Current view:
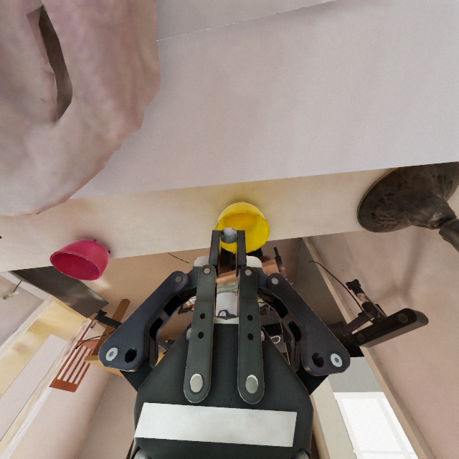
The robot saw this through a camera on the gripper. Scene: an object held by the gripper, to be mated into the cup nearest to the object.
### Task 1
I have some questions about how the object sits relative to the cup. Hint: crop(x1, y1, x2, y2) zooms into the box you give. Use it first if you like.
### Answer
crop(170, 140, 300, 270)
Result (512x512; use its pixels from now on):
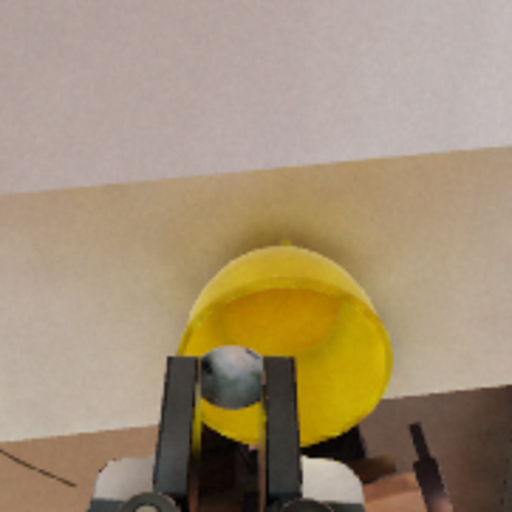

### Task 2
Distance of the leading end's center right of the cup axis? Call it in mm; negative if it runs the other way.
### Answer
-13

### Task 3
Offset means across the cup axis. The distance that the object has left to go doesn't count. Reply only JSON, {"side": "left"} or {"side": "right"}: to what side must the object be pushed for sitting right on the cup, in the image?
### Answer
{"side": "right"}

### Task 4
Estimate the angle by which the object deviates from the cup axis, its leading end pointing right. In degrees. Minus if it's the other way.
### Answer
+1

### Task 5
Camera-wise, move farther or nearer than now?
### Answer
Farther

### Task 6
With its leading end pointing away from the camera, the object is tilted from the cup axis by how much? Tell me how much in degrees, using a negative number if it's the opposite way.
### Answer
-4

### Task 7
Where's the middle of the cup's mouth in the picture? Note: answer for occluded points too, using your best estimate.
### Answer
(283, 373)

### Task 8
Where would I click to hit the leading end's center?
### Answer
(232, 369)

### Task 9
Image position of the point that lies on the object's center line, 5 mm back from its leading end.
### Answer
(232, 383)

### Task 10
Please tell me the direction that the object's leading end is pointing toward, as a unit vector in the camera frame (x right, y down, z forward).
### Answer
[0.02, -0.67, 0.74]

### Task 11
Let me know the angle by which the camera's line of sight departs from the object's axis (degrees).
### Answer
43

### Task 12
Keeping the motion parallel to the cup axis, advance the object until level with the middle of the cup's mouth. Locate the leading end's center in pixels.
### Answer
(233, 339)
